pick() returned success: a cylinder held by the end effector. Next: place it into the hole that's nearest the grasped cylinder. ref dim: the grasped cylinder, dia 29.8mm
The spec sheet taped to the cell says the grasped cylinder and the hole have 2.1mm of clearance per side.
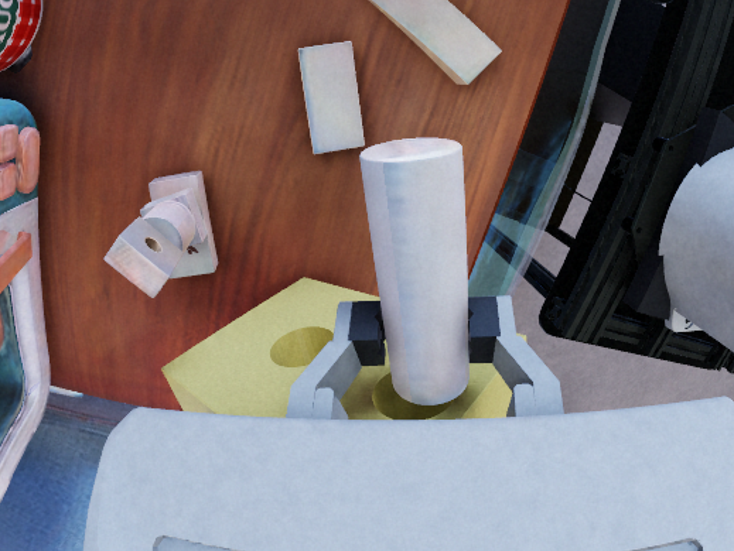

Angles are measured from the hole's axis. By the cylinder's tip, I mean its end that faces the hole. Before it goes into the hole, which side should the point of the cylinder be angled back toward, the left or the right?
It should be angled back toward the right.
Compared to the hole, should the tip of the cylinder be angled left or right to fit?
Right.
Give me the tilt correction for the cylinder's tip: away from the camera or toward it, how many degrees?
Toward the camera, 2°
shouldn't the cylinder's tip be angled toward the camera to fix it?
yes
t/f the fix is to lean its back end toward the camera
false
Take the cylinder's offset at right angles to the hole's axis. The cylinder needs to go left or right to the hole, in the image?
Left
